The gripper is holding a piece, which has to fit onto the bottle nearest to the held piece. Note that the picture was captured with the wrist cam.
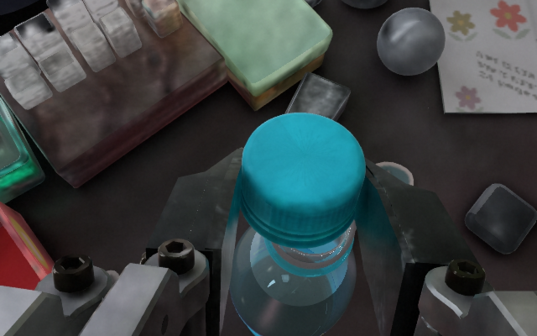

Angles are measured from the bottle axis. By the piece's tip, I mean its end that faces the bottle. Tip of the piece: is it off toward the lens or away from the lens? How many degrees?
Toward the lens, 14°
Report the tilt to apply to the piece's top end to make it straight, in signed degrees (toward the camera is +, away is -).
+14°
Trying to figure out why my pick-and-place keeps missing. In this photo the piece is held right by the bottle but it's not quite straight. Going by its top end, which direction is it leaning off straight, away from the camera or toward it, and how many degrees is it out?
Away from the camera, 14°
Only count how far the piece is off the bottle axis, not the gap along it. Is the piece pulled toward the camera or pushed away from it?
pushed
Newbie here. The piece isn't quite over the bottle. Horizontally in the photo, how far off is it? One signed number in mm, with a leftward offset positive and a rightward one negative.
+6.0 mm
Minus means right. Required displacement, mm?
-6.0 mm
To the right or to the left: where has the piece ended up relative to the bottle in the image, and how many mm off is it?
To the left, 6.0 mm
